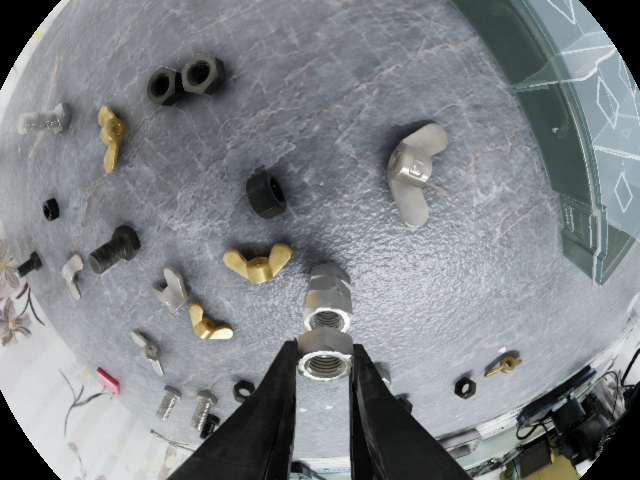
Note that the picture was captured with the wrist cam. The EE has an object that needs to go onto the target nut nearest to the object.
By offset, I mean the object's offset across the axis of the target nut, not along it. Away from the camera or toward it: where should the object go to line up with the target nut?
Toward it

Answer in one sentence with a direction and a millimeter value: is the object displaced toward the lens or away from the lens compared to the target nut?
It is displaced 1.8 mm away from the lens.
